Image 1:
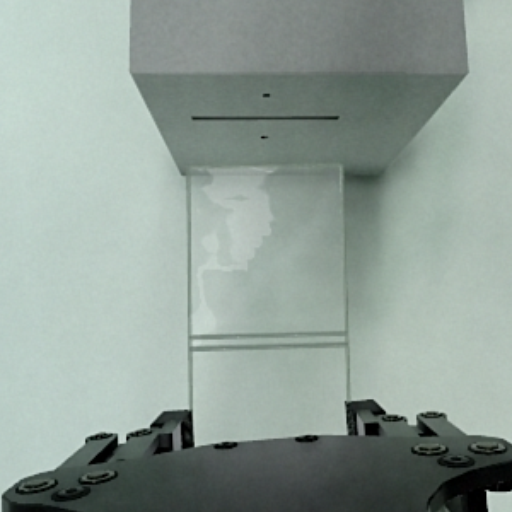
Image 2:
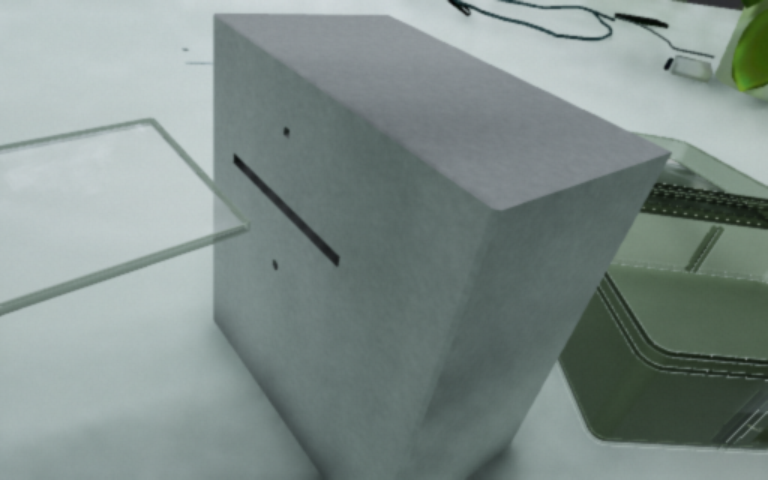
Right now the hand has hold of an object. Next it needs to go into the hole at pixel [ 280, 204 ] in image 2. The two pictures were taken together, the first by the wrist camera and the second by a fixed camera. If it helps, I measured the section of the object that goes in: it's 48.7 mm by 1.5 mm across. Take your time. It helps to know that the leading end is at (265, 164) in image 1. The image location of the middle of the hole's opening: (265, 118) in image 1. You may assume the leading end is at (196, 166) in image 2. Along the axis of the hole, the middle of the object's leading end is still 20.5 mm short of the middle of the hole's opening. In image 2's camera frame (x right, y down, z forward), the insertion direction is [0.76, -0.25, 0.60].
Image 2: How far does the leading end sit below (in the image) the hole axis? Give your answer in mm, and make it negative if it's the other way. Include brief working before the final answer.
Leading end at (196, 166), hole at (280, 204)
Gap along the axis ≈ 20.5 mm
Pushed straight in, it lands at (283, 152)
Its miss has a component of 50.5 px up in the image
Scale that way ≈ 4.25 px/mm
Offset = 50.5 / 4.25 = 11.9 mm
Answer: -11.9
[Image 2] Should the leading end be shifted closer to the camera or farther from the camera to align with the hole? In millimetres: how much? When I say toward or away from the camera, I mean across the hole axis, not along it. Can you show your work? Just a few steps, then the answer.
Image 2: leading end at (196, 166), hole at (280, 204)
Image 1: leading end at (265, 164), hole at (265, 118)
Let g be the gap along the axis, d the offset away from image 2's camera, and s the offset downward in image 2
s ≈ -11.9 mm
In image 2 it looks 14.6 mm out along the axis: 0.89 g + 0.45 d + 0.02 s = 14.6
In image 1 it looks -0.3 mm across the axis (right is positive): -0.84 d + 0.54 s = -0.3
Solving: g = 20.4 mm, d = -7.3 mm
Answer: 7.3 mm farther
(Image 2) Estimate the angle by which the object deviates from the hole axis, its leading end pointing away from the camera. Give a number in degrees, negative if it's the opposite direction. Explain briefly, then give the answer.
If it were straight, the object would be seen about 70° from end-on
It's seen about 73° from end-on
Its rear end leans 73 - 70 = 3° farther from the camera, so its leading end points closer to the camera
Answer: -3
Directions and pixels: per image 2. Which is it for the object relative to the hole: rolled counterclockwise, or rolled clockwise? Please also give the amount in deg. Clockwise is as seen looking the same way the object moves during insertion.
1° counterclockwise
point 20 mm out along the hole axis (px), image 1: (266, 175)
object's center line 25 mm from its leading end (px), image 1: (267, 244)
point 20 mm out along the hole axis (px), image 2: (201, 222)
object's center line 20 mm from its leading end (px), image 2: (93, 192)
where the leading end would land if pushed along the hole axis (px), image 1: (264, 102)
